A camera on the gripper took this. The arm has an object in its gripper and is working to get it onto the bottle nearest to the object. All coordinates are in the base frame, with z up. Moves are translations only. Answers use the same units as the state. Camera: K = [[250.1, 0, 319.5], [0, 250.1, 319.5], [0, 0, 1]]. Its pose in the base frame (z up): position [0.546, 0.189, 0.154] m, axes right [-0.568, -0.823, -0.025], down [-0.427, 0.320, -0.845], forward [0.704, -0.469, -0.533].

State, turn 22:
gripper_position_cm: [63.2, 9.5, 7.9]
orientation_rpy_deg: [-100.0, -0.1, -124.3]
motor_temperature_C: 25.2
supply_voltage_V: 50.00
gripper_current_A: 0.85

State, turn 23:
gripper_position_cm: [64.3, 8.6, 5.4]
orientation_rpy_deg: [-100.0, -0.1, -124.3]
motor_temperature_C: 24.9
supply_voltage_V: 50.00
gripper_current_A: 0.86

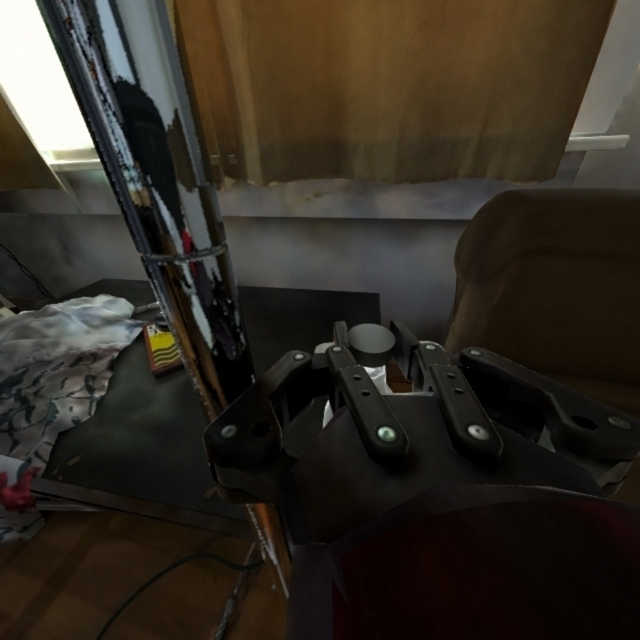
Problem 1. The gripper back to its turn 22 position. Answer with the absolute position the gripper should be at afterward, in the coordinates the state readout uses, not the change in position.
[63.2, 9.5, 7.9]
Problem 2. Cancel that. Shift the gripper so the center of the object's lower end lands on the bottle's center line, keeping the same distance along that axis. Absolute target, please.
[64.0, 8.9, 5.4]
